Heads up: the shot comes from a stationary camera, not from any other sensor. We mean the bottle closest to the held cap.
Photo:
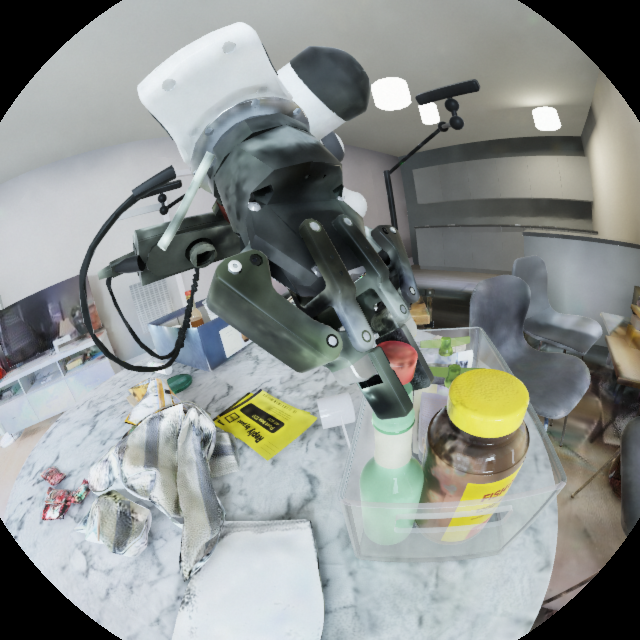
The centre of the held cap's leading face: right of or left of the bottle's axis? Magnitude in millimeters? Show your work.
Bottom at [392, 372], bottle at [393, 387]
Gap along the axis ≈ 10.4 mm
Pushed straight on, it lands at [393, 387]
Its miss has a component of 0.1 px left
Scale that way ≈ 1.79 px/mm
Offset = 0.1 / 1.79 = 0.1 mm
So: left, 0.1 mm
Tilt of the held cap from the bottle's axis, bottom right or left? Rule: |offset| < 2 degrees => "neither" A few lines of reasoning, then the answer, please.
Bottom at [392, 372]
10 mm back along its center line: [394, 356]
If it were straight, that would be at [392, 355]
The difference has a component of 2.7 px right
At about 1.92 px/mm, that's 2.7 / 1.92 = 1.4 mm
Its rear end leans asin(1.4 / 10) = 8° that way, so its bottom points left
So: left
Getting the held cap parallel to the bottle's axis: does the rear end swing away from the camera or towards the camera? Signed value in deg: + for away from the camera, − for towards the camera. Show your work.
If it were straight, the held cap would be seen about 58° from end-on
It's seen about 53° from end-on
Its rear end leans 58 - 53 = 5° towards the camera, so its bottom points away from the camera
So: 5
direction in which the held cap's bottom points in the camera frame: [0.04, 0.90, 0.44]
